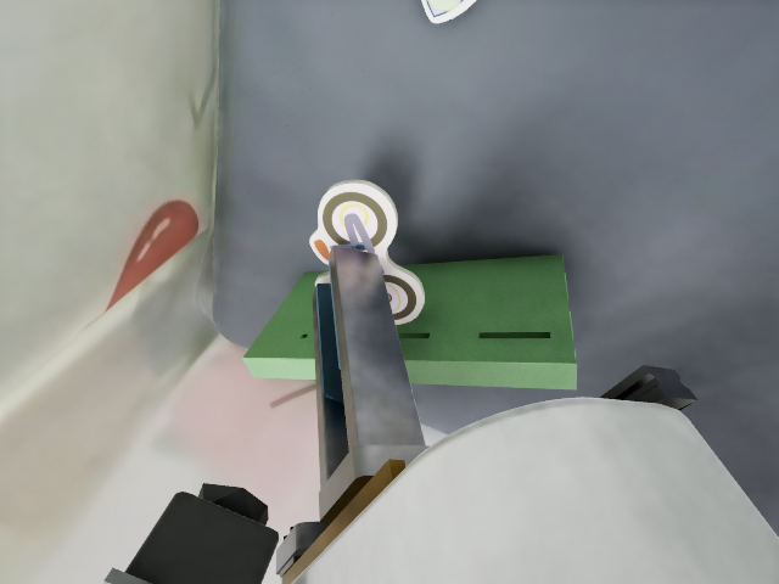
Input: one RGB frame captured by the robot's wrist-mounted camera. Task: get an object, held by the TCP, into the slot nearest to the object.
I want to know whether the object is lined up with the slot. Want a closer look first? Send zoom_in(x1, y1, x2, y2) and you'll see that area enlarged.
zoom_in(230, 160, 470, 400)
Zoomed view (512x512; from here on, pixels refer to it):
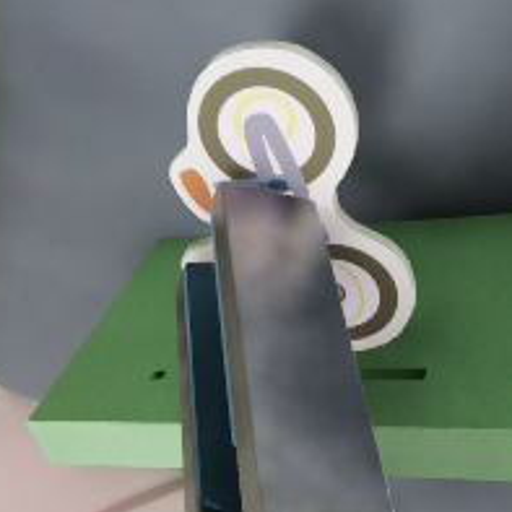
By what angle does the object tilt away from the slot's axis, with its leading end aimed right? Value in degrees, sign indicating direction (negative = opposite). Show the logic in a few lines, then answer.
Leading end at [360, 346]
50 mm back along its center line: [293, 145]
If it were straight, that would be at [298, 143]
The difference has a component of 5.8 px left
At about 5.39 px/mm, that's 5.8 / 5.39 = 1.1 mm
Its back end leans asin(1.1 / 50) = 1° that way, so its leading end points right
So: 1
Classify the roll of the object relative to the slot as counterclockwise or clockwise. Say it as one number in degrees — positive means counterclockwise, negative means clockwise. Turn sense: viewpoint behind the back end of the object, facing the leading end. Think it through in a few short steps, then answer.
Across its leading end, its midline runs from [331, 349] to [389, 343]
Matched to the slot, that would run from [332, 347] to [389, 345]
So it's rolled about 6° counterclockwise
So: 6
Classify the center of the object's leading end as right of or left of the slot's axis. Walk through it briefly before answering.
Leading end at [360, 346], slot at [361, 374]
Gap along the axis ≈ 10.3 mm
Pushed straight in, it lands at [370, 380]
Its miss has a component of 7.3 px right
Scale that way ≈ 4.43 px/mm
Offset = 7.3 / 4.43 = 1.6 mm
So: Right
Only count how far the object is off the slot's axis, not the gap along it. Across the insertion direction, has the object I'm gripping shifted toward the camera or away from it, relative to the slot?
It has shifted toward the camera.
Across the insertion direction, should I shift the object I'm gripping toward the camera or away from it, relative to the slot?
I should shift it away from the camera.
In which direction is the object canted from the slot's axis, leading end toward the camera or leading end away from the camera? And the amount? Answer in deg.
0°
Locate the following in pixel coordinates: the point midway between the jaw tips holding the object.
[243, 249]
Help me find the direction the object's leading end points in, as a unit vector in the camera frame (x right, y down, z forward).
[0.26, 0.79, 0.56]
